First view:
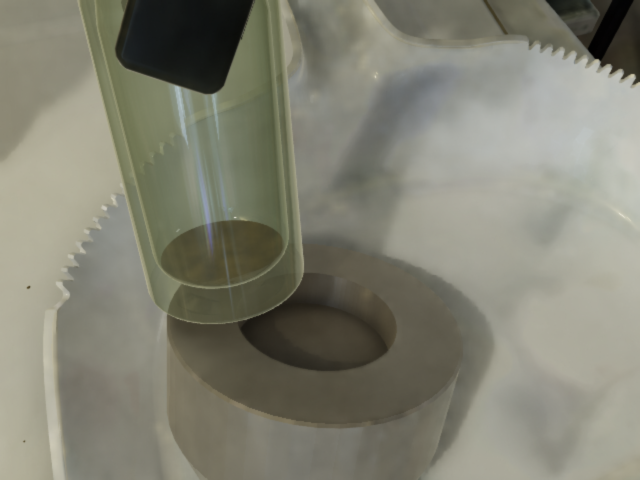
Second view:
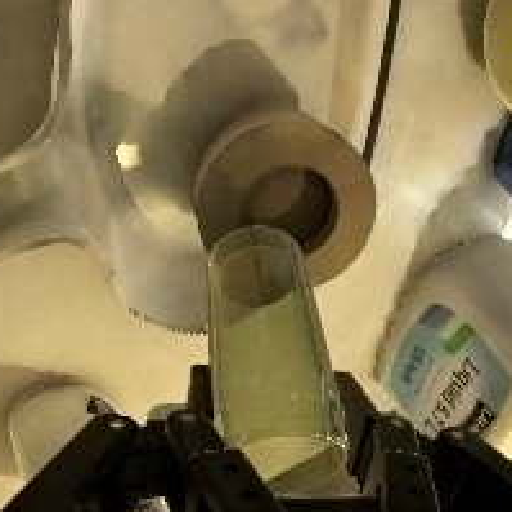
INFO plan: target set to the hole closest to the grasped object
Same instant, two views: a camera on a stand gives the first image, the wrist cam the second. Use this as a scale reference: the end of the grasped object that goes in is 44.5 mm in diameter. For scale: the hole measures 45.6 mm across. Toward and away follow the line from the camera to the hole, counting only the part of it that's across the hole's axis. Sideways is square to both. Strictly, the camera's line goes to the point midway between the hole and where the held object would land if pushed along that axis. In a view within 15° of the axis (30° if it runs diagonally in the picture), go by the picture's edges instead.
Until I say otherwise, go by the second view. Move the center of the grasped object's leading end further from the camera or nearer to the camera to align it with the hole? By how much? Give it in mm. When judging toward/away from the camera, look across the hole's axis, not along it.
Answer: 15.5 mm nearer

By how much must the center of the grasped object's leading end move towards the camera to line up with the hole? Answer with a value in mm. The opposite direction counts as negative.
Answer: 15.5

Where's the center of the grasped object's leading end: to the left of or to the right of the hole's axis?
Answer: Left

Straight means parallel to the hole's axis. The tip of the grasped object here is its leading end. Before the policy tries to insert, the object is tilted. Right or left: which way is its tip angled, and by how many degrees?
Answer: Right, 5 degrees

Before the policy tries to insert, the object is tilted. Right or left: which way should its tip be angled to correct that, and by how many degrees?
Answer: Left, 5 degrees

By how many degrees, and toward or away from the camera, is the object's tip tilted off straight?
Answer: 9 degrees, toward the camera.
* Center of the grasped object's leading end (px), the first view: [227, 278]
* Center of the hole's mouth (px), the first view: [317, 316]
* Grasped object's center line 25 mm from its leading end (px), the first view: [215, 202]
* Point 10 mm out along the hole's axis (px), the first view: [321, 287]
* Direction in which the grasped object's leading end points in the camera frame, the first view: [0.06, 0.85, 0.52]
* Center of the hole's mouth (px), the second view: [289, 213]
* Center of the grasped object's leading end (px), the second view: [255, 264]
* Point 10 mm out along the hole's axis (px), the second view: [294, 222]
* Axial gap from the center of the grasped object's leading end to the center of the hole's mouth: 4.8 mm
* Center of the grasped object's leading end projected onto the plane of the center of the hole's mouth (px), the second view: [254, 259]
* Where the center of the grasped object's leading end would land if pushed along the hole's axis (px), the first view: [226, 292]

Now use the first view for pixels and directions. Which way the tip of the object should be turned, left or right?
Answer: It should be turned to the left.

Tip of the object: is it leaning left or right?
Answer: Right.

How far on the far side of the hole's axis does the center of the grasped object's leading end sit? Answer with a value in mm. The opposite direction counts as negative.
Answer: 8.1
